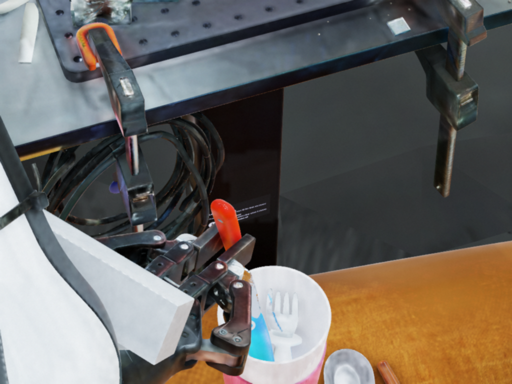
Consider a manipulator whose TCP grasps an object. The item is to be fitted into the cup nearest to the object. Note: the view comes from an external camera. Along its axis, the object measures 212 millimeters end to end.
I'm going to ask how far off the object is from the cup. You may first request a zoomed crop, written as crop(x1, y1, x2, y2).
crop(110, 104, 390, 384)
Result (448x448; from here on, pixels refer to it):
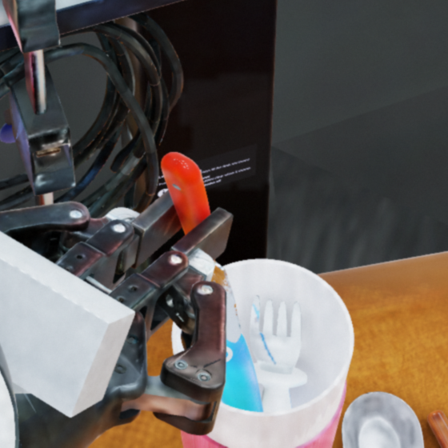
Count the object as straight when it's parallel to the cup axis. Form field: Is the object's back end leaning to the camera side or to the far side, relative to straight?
The back end leans 11° to the camera side.
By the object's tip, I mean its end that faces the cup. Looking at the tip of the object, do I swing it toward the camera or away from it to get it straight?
Toward
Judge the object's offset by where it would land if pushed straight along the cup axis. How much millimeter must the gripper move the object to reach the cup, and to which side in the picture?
15.6 mm to the right
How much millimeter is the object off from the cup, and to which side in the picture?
15.6 mm to the left
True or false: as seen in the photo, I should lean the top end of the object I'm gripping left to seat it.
False
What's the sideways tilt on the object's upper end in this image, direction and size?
Left, 6°
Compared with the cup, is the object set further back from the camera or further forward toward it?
Further forward
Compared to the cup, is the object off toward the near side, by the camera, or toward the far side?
Toward the near side, 5.1 mm.
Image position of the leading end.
(230, 341)
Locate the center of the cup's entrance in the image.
(263, 335)
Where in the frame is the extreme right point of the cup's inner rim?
(349, 337)
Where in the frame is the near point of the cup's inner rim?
(261, 412)
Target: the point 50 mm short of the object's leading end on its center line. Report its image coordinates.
(219, 304)
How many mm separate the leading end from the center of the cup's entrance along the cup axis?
2.7 mm
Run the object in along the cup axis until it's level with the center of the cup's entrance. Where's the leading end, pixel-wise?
(230, 343)
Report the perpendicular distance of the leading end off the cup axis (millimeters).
16.4 mm
